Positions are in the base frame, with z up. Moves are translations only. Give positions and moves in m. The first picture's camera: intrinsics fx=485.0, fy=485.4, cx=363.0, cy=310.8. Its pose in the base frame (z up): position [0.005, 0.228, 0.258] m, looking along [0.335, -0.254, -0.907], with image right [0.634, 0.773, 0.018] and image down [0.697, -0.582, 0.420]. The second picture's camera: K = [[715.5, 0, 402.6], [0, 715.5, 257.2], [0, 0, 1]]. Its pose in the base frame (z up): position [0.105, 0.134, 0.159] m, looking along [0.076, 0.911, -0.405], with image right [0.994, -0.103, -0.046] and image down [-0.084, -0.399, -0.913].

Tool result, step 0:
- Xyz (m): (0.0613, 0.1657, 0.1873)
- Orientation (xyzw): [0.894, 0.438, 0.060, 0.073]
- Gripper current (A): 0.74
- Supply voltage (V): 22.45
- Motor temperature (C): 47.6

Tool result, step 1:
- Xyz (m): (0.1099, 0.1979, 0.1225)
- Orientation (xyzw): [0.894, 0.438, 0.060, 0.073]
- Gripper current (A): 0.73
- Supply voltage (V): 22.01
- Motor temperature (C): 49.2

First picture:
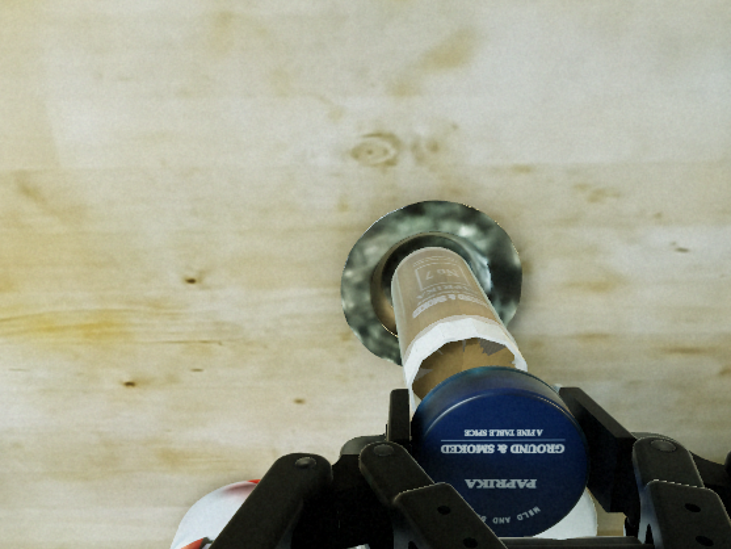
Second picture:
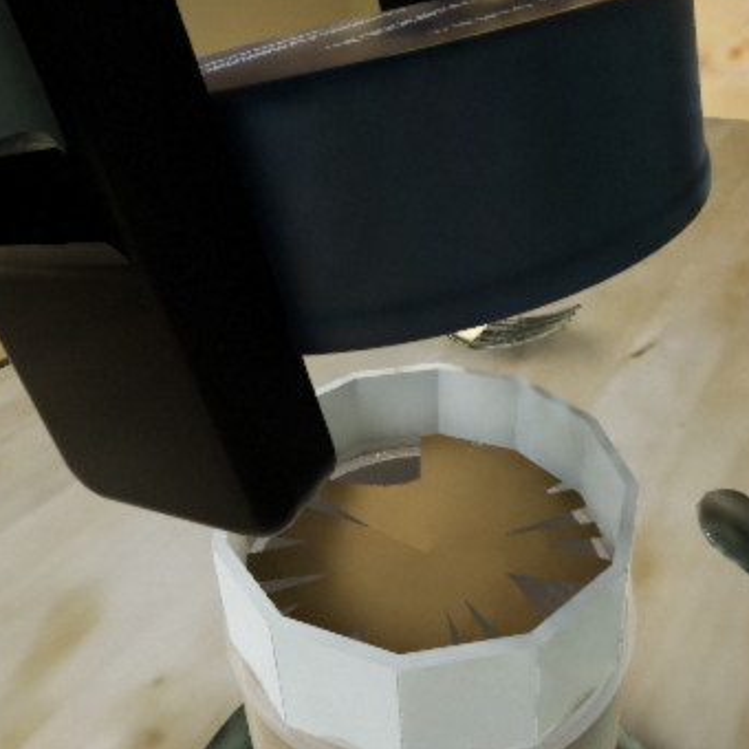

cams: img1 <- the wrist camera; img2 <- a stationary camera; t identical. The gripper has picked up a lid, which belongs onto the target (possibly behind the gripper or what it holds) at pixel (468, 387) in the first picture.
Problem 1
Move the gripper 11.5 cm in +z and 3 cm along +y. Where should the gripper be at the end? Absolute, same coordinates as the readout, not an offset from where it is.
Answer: (0.1099, 0.2279, 0.2375)
